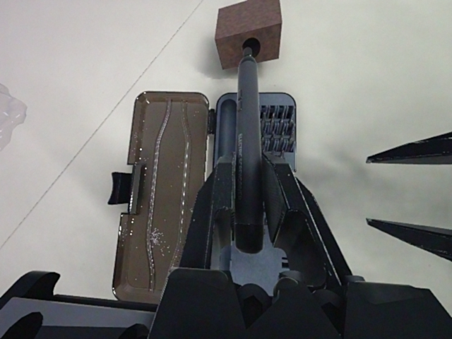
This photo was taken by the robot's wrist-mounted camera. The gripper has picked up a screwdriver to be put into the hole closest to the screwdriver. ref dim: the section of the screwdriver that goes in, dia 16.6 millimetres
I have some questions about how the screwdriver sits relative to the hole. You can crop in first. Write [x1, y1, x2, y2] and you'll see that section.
[190, 0, 310, 120]
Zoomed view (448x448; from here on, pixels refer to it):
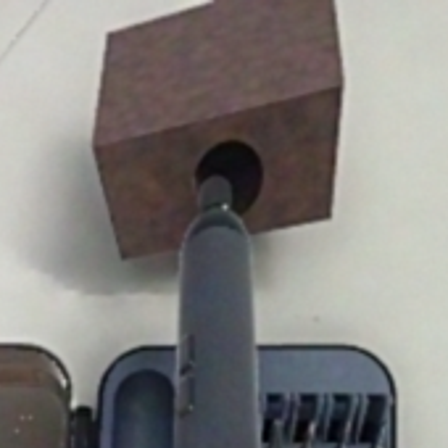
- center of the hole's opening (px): [227, 182]
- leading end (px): [214, 192]
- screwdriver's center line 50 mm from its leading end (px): [216, 350]
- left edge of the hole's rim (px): [192, 186]
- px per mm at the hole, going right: 4.1
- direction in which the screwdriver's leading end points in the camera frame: [0.05, -0.94, 0.35]
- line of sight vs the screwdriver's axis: 31°
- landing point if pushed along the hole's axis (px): [215, 165]
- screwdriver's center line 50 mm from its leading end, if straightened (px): [212, 351]
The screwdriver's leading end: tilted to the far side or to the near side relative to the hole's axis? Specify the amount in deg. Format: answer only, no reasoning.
0°
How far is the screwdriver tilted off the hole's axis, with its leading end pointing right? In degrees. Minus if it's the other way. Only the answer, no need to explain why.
-1
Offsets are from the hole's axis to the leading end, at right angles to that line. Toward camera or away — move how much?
4.1 mm away from the camera.
